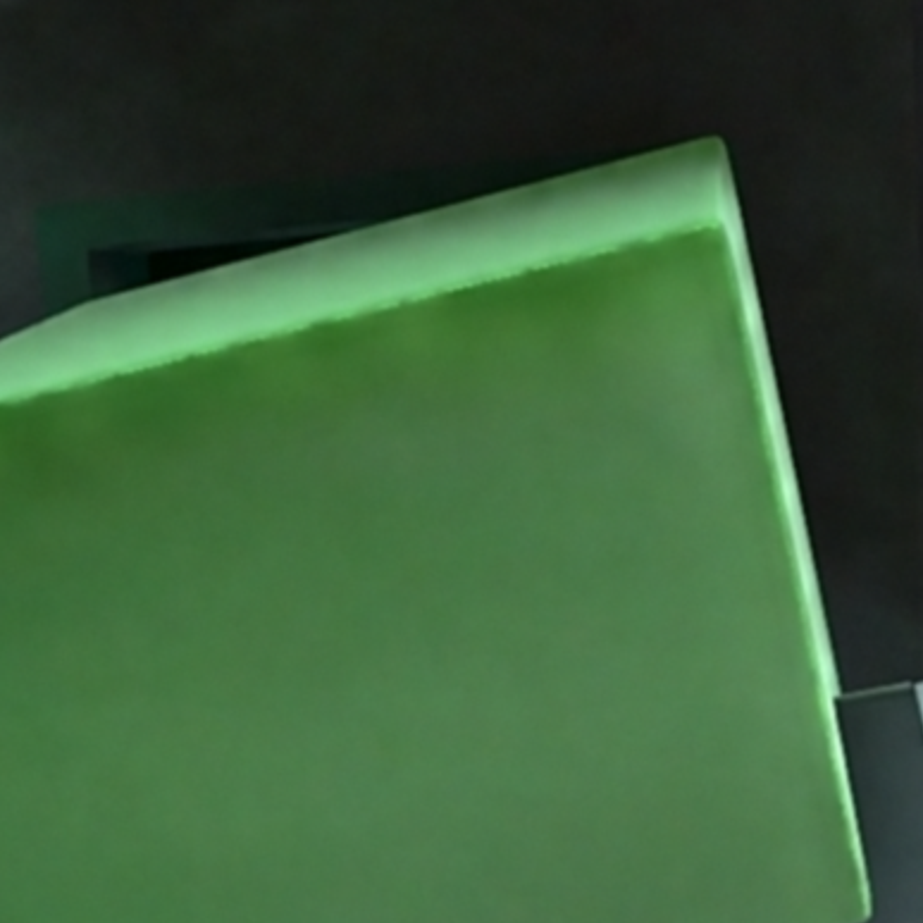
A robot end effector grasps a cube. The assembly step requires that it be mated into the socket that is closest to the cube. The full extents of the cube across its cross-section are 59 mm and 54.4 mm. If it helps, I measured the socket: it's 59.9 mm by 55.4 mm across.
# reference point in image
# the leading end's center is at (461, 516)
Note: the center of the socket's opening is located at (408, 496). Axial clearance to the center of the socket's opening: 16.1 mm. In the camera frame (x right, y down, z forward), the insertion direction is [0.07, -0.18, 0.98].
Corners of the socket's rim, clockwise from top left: (85, 246), (690, 189), (720, 739), (150, 777)
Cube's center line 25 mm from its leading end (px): (412, 610)
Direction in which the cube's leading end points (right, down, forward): [0.19, -0.32, 0.93]
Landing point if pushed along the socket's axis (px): (465, 492)
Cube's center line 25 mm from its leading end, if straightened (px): (454, 566)

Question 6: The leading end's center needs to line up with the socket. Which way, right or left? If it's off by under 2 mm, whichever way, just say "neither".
Left

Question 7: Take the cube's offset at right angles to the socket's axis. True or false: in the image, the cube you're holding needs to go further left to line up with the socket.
True

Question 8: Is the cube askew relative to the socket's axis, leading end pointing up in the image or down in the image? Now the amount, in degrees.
8.2° up

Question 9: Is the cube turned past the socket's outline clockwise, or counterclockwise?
counterclockwise

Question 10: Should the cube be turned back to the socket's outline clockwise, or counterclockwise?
clockwise
